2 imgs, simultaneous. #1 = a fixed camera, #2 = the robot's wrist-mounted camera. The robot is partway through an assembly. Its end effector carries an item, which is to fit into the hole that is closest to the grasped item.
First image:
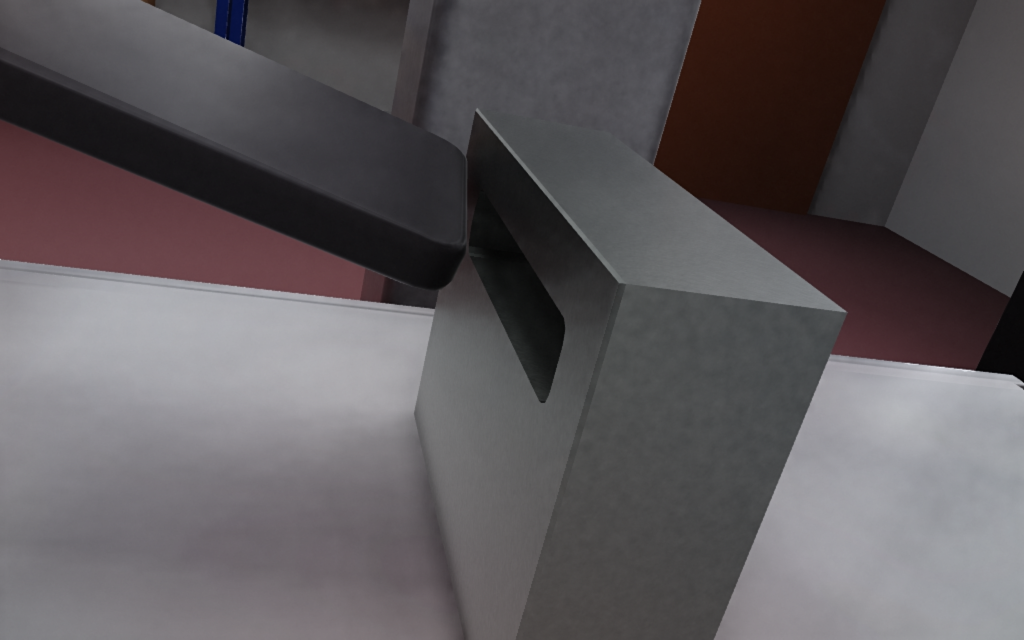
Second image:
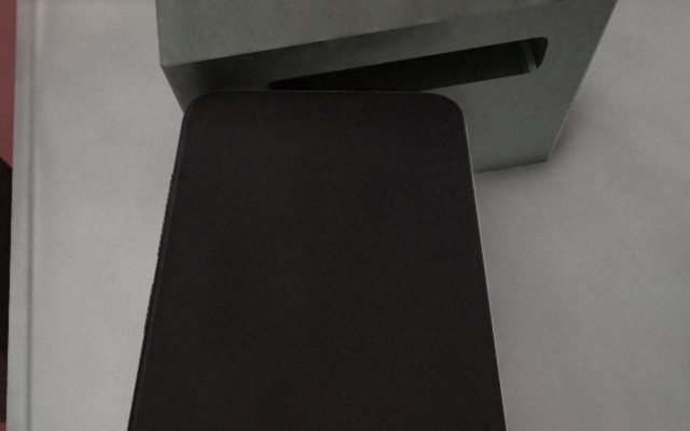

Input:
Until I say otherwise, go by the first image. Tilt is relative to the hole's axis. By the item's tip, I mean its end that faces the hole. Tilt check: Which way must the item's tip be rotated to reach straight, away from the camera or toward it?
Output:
The tip must be rotated 3.5° away from the camera.
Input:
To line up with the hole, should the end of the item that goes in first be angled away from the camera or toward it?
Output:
away
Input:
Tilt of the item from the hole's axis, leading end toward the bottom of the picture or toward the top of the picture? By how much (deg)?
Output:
15.0 degrees down
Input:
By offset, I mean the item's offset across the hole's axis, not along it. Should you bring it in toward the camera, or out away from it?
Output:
In toward the camera
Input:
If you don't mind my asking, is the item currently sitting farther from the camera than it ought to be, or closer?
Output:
farther
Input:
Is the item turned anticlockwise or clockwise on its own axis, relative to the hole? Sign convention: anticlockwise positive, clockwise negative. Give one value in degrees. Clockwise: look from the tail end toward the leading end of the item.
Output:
-5.0
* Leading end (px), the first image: [461, 215]
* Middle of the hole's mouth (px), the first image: [506, 278]
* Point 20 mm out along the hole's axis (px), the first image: [414, 267]
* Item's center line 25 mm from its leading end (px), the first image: [361, 172]
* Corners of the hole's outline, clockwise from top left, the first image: [479, 184], [568, 324], [544, 412], [466, 249]
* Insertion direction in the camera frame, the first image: [0.95, 0.11, 0.29]
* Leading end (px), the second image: [324, 101]
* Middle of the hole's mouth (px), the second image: [405, 77]
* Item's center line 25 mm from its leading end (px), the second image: [323, 172]
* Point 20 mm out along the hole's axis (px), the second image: [419, 138]
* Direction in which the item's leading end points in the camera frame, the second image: [-0.01, -0.80, 0.59]
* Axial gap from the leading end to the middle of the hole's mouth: 0.0068 m
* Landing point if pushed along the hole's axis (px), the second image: [320, 80]
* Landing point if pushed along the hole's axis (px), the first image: [489, 219]
